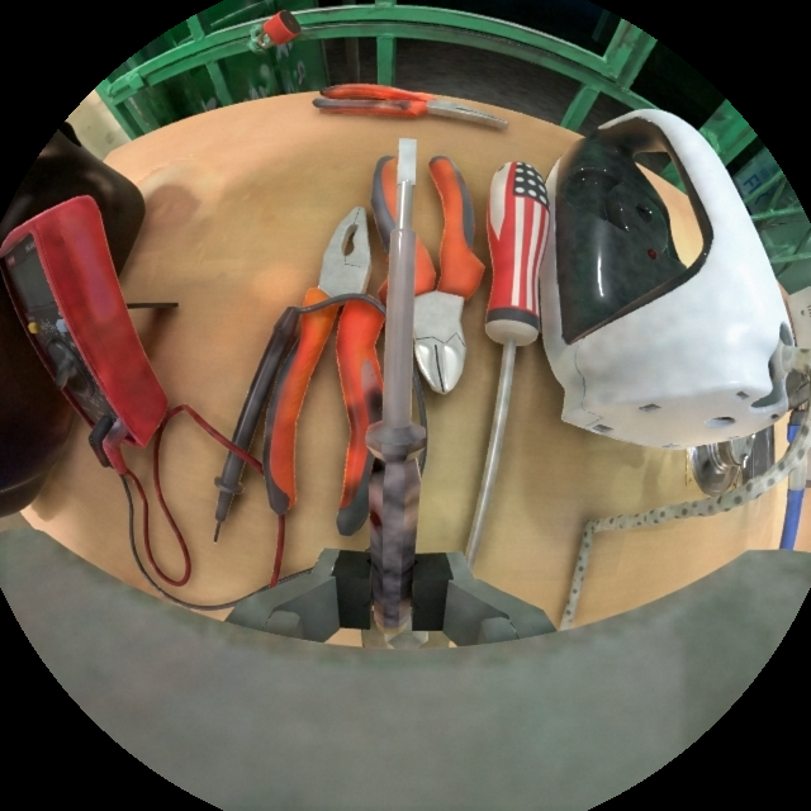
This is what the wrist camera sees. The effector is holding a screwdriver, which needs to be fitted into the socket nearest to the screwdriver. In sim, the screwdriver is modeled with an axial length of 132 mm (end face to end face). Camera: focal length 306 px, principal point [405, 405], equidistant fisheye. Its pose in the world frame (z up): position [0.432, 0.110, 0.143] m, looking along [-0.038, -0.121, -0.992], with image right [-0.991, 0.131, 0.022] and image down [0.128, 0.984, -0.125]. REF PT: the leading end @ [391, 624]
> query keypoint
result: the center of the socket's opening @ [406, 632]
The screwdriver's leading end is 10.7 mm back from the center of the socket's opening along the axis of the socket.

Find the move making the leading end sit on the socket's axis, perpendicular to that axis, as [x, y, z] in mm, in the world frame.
[-5.4, -0.3, -2.5]

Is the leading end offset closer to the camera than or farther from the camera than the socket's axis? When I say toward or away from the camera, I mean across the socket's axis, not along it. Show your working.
Leading end at [391, 624], socket at [406, 632]
Gap along the axis ≈ 10.7 mm
Pushed straight in, it lands at [391, 638]
Its miss has a component of 6.1 px closer to the camera
Scale that way ≈ 2.16 px/mm
Offset = 6.1 / 2.16 = 2.8 mm
Answer: Closer

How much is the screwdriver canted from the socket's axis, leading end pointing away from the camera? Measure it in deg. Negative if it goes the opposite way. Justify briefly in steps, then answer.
Leading end at [391, 624]
50 mm back along its center line: [394, 519]
If it were straight, that would be at [391, 515]
The difference has a component of 3.3 px closer to the camera
At about 2.54 px/mm, that's 3.3 / 2.54 = 1.3 mm
Its rear end leans asin(1.3 / 50) = 1° that way, so its leading end points farther from the camera
Answer: 1

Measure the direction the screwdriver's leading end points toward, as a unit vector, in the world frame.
[0.15, 0.89, -0.44]

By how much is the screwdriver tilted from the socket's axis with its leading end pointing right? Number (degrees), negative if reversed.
-1

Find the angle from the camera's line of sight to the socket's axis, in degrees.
30 deg

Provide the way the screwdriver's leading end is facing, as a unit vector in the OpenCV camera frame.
[-0.04, 0.95, 0.32]

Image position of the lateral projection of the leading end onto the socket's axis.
[407, 618]
